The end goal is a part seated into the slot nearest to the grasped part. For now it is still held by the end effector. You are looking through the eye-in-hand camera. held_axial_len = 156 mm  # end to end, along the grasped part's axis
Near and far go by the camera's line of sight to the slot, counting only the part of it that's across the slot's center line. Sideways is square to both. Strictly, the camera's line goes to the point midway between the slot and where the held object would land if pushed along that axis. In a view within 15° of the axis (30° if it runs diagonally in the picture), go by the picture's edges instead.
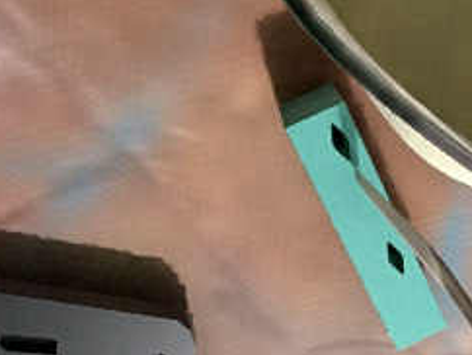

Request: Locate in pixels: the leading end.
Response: (358, 178)
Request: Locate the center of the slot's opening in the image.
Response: (340, 142)
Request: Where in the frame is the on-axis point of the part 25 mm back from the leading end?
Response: (373, 196)
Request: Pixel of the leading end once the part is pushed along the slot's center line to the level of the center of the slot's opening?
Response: (356, 174)
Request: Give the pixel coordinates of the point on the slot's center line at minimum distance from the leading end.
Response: (342, 146)
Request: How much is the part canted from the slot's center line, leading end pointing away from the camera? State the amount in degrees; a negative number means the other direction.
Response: 3
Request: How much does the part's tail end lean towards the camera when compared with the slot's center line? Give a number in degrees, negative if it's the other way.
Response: 3
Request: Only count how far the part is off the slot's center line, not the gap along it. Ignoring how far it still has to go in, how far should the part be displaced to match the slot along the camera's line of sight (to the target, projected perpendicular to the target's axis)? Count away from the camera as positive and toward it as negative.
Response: -9.7 mm
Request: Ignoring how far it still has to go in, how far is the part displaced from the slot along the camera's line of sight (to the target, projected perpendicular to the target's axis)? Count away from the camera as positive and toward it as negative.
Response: +9.7 mm
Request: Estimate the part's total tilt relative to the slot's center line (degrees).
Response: 4
